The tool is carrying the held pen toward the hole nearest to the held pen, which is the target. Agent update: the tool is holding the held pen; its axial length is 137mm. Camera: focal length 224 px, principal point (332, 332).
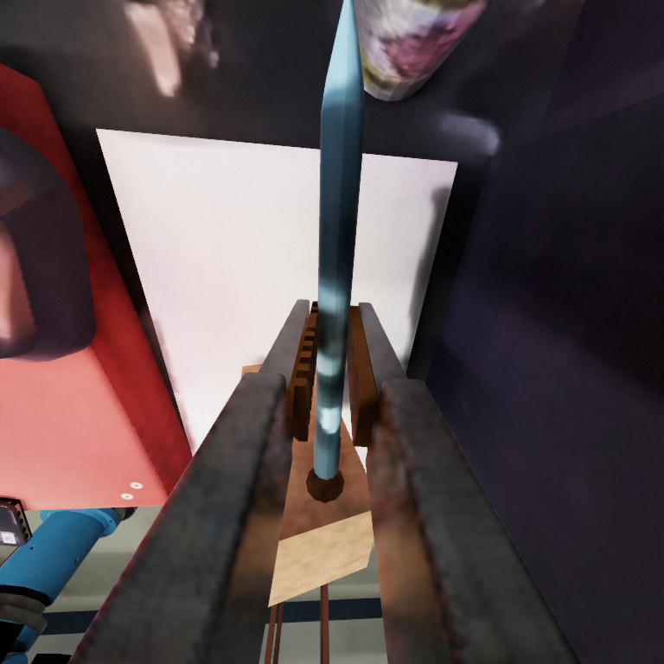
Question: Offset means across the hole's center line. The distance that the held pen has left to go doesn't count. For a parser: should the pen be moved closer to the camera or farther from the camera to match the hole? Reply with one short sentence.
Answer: It should be moved closer to the camera.
